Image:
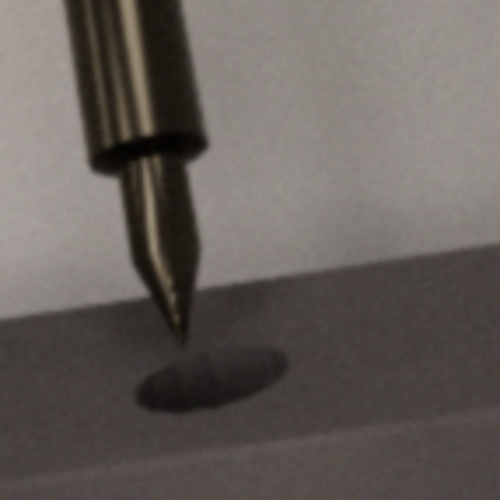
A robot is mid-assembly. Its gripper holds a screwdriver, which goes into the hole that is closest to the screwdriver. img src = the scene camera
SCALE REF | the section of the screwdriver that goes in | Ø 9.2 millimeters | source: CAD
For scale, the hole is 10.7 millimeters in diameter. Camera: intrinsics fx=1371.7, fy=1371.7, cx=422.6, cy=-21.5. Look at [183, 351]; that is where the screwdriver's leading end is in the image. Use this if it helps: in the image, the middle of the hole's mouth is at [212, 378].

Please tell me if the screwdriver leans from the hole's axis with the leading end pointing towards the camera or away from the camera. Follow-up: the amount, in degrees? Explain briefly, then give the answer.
If it were straight, the screwdriver would be seen about 71° from end-on
It's seen about 101° from end-on
Its back end leans 101 - 71 = 30° away from the camera, so its leading end points towards the camera
Answer: 30° towards
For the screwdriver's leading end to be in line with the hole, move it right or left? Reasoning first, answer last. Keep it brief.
Leading end at [183, 351], hole at [212, 378]
Gap along the axis ≈ 0.5 mm
Pushed straight in, it lands at [185, 358]
Its miss has a component of 23.6 px left
Scale that way ≈ 14.69 px/mm
Offset = 23.6 / 14.69 = 1.6 mm
Answer: right
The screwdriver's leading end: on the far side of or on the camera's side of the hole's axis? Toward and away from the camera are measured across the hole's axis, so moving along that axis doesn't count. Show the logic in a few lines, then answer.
Leading end at [183, 351], hole at [212, 378]
Gap along the axis ≈ 0.5 mm
Pushed straight in, it lands at [185, 358]
Its miss has a component of 26.0 px away from the camera
Scale that way ≈ 5.0 px/mm
Offset = 26.0 / 5.0 = 5.2 mm
Answer: far side
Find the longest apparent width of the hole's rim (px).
157
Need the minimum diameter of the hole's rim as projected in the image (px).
56
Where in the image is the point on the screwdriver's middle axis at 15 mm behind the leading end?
[149, 155]
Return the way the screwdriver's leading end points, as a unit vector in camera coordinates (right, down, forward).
[0.24, 0.88, -0.40]
